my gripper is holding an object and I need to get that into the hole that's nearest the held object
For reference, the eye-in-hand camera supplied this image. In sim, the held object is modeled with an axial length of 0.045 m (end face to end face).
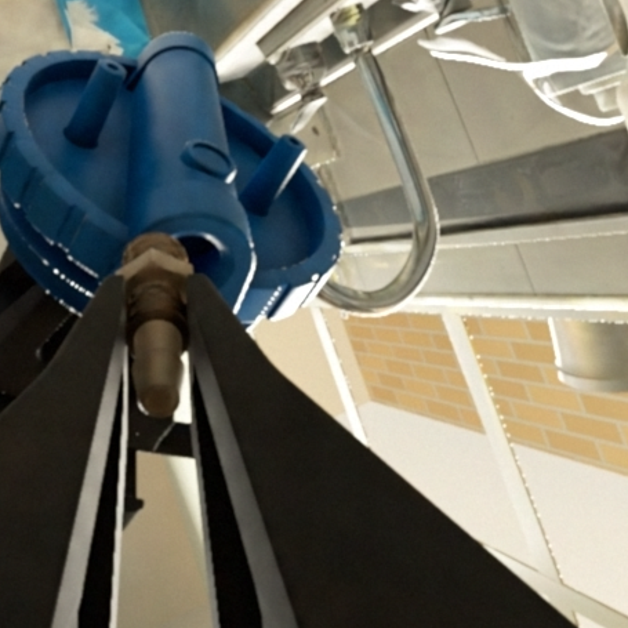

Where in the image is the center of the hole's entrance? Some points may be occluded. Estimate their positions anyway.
(191, 265)
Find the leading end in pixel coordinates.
(154, 260)
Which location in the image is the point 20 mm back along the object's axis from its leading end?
(156, 311)
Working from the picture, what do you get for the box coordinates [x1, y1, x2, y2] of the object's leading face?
[122, 230, 187, 289]
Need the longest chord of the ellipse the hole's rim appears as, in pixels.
78
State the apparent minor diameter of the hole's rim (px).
59
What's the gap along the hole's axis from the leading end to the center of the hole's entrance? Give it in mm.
8.1 mm
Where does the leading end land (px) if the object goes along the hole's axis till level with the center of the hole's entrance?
(154, 236)
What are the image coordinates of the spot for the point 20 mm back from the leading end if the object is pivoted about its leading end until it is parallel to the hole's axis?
(154, 333)
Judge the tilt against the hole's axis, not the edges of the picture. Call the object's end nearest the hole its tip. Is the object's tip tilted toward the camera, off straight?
No.
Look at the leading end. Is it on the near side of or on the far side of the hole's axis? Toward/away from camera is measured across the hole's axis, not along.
near side
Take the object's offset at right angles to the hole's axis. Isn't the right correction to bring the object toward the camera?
No
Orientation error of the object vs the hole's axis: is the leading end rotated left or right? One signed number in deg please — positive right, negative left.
-2
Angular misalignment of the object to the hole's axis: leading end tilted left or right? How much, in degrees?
2° left
